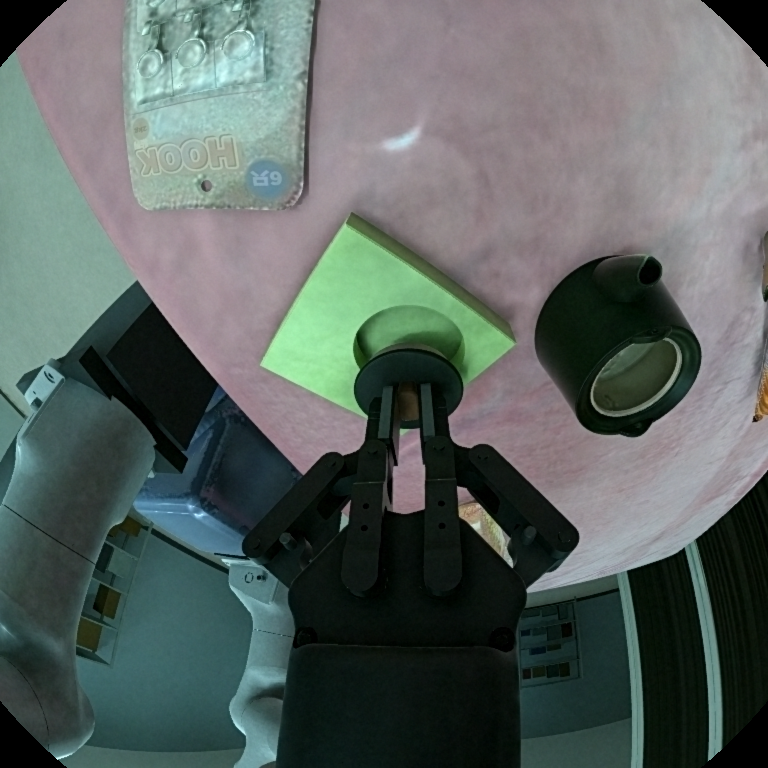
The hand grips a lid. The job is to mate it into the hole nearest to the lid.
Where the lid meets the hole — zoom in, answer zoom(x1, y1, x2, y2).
zoom(350, 260, 550, 460)
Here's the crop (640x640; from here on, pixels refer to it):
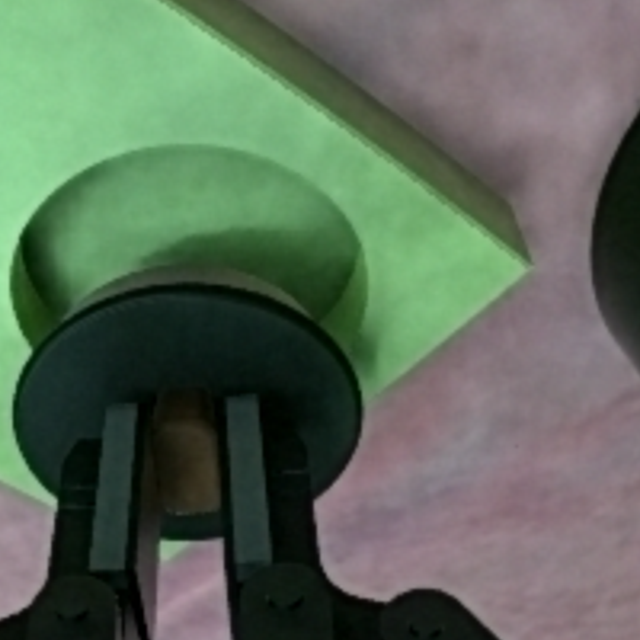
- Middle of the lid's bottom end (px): [187, 376]
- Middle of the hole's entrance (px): [189, 297]
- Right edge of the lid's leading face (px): [328, 377]
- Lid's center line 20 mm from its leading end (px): [188, 457]
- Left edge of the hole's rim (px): [10, 296]
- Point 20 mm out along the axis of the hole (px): [188, 378]
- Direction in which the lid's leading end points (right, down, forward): [0.04, -0.68, 0.73]
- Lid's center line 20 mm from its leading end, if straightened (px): [185, 459]
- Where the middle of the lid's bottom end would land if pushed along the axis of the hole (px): [187, 366]
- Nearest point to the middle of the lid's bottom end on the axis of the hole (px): [188, 307]
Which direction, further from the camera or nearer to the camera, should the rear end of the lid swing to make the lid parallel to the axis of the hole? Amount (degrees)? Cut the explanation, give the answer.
Further, 1.7 deg
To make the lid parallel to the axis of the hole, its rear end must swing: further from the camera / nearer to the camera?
Further
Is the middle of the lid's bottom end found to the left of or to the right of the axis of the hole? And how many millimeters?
Left, 0.1 mm
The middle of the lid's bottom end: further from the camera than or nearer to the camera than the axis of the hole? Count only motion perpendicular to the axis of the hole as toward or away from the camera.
Further
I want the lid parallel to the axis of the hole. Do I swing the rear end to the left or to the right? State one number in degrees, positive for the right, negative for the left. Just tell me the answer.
-1.1
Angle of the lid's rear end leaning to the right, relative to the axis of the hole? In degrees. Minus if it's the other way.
+1.1
